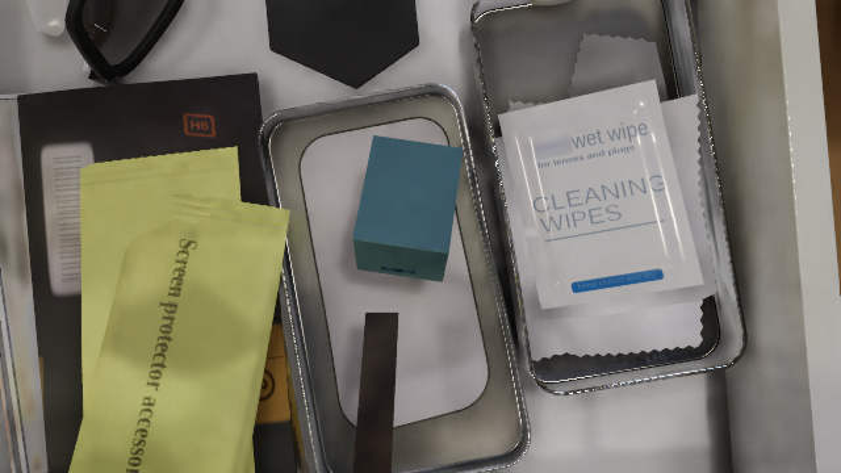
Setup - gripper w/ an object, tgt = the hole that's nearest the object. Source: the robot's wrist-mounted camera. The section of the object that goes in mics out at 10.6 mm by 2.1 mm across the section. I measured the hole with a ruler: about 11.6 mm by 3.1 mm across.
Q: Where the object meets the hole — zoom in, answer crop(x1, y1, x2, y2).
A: crop(260, 180, 510, 430)
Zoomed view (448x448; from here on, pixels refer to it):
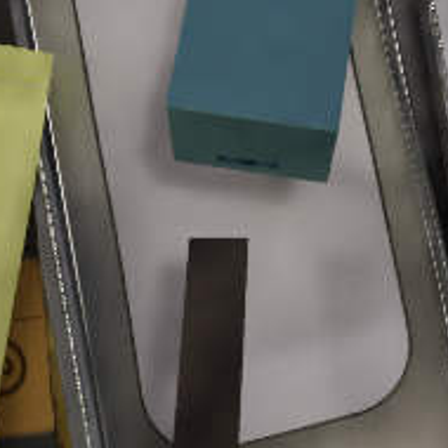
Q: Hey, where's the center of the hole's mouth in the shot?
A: (248, 162)
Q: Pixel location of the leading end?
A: (218, 237)
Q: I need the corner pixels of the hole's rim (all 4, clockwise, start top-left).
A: (217, 154), (279, 164), (279, 169), (218, 160)
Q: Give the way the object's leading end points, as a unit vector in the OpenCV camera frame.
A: [0.03, -0.91, 0.40]
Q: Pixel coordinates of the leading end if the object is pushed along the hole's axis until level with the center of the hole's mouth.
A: (234, 148)
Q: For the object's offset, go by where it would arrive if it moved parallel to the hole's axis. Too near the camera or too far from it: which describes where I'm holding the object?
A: Too near the camera.
